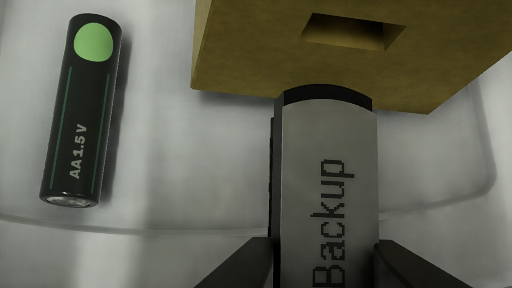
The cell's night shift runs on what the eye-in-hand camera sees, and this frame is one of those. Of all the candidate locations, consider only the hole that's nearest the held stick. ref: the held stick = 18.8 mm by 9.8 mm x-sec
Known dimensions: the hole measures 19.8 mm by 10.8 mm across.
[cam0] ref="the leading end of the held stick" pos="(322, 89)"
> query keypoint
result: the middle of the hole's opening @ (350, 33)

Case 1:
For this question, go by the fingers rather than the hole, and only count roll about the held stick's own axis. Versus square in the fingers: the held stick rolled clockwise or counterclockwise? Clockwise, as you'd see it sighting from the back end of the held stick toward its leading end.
clockwise
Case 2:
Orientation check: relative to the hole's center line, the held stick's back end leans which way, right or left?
left
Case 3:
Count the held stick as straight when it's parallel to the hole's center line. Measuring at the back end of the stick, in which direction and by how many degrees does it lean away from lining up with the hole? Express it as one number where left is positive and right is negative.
+2°
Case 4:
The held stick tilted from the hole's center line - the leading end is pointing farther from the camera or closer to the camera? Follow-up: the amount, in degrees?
8 deg closer
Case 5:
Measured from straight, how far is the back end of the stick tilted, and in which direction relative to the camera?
8°, away from the camera
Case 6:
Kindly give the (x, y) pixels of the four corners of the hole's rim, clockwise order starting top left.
(312, 12), (407, 25), (384, 51), (297, 40)
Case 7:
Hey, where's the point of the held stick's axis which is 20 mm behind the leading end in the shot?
(322, 189)
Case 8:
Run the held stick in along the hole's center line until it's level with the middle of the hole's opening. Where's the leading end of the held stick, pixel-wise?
(321, 34)
